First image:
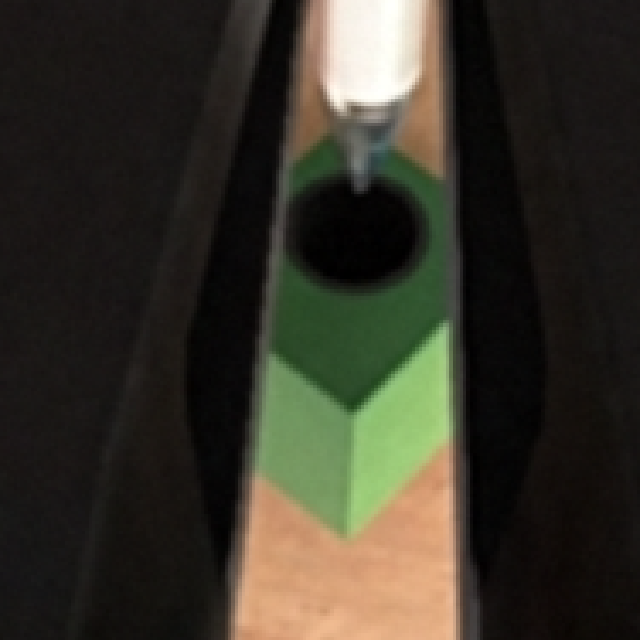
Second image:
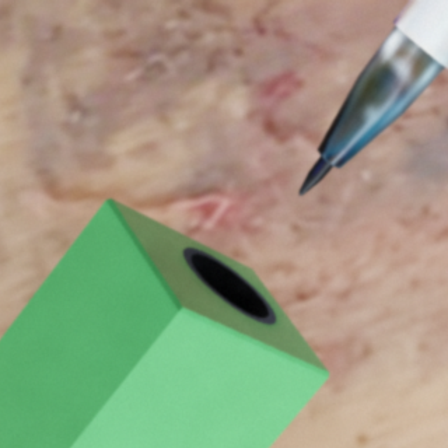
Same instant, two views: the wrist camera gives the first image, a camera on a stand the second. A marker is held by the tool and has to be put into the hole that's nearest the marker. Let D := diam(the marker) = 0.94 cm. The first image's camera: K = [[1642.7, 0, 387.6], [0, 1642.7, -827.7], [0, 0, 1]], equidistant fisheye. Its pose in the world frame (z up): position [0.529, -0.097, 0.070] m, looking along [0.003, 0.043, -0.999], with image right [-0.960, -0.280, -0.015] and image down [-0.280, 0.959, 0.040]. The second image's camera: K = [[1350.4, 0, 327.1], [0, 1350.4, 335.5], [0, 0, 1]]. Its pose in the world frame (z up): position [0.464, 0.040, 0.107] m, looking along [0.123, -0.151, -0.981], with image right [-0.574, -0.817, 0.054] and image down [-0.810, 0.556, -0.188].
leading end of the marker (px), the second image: x=299, y=195
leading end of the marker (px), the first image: x=360, y=190
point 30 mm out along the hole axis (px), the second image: x=367, y=115
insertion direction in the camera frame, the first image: [-0.03, 0.89, 0.45]
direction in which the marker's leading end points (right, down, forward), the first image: [-0.04, 0.90, 0.44]
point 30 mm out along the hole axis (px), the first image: x=362, y=95
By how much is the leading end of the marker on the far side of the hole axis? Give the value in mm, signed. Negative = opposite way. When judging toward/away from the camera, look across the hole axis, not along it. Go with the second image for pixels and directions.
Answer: -3
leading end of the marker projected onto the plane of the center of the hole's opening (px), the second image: x=224, y=289
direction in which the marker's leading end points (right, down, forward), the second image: [-0.63, 0.74, 0.23]
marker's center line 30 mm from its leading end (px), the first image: x=369, y=30
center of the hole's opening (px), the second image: x=230, y=285
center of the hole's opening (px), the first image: x=355, y=231
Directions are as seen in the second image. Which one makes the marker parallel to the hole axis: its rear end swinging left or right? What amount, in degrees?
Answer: 0 degrees
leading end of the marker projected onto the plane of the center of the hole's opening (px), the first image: x=356, y=258
